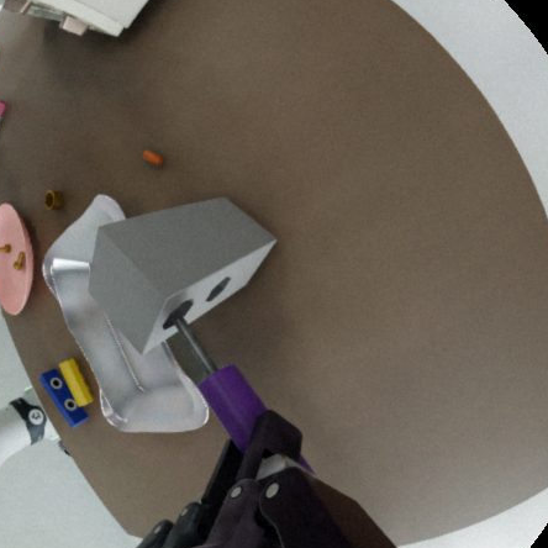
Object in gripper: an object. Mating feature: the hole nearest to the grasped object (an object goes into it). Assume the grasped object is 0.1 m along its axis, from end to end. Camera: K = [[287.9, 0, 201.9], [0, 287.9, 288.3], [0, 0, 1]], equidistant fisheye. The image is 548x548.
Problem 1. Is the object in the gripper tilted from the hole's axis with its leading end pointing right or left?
right
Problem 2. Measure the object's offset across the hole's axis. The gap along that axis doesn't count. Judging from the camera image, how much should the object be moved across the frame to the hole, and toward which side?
2.0 mm toward the right
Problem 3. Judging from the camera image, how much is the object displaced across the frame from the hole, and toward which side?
2.0 mm toward the left
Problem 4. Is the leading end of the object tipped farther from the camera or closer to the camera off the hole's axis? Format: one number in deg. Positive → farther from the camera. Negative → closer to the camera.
13
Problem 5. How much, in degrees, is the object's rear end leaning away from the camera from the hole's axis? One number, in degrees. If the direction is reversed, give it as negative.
-13
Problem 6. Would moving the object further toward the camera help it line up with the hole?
No
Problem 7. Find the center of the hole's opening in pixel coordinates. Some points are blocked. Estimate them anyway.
(178, 314)
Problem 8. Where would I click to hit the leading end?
(178, 319)
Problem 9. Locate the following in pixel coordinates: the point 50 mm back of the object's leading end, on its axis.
(233, 401)
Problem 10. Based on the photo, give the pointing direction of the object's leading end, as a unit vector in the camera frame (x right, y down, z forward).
[-0.53, -0.70, 0.49]
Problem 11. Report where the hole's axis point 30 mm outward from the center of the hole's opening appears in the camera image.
(217, 353)
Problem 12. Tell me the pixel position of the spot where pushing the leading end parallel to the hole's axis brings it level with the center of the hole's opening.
(172, 314)
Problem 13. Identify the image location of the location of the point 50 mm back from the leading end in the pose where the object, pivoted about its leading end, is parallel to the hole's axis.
(248, 389)
